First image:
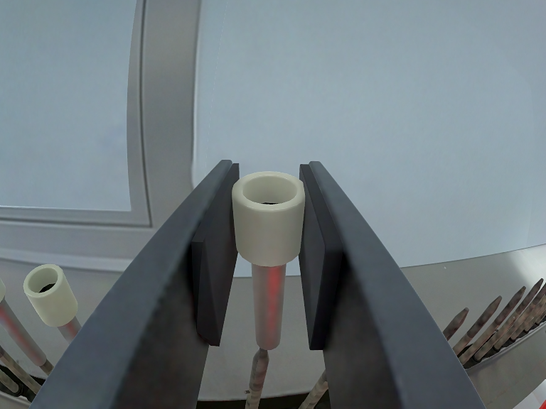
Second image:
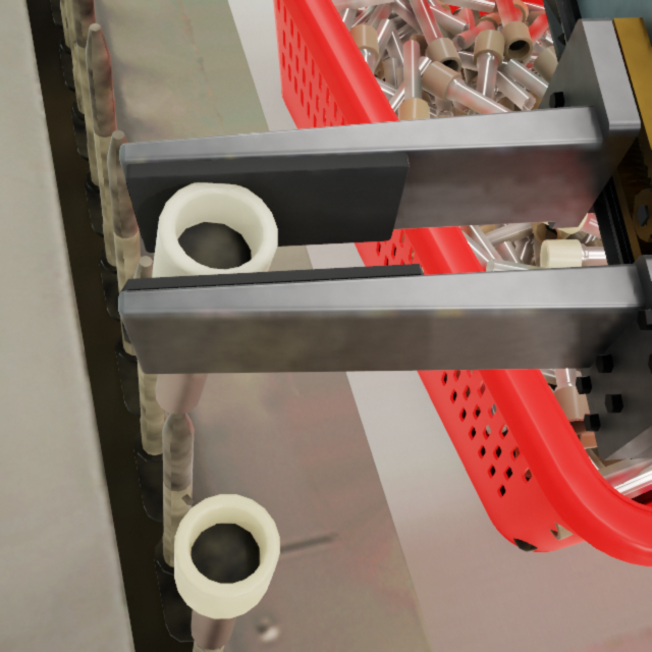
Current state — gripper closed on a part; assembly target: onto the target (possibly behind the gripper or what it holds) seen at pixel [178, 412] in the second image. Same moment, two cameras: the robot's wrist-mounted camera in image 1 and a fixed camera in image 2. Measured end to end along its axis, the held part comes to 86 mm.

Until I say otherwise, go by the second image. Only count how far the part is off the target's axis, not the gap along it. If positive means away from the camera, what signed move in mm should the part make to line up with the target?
-2 mm

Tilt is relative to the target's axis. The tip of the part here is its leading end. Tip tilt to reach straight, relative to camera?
6° toward the camera.

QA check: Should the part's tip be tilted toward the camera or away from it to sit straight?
The tip should be tilted 6° toward the camera.

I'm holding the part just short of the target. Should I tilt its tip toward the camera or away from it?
Toward the camera.

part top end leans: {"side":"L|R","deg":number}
{"side":"R","deg":5}

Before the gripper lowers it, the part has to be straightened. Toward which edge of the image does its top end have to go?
Left

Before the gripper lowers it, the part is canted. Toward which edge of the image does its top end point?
Right
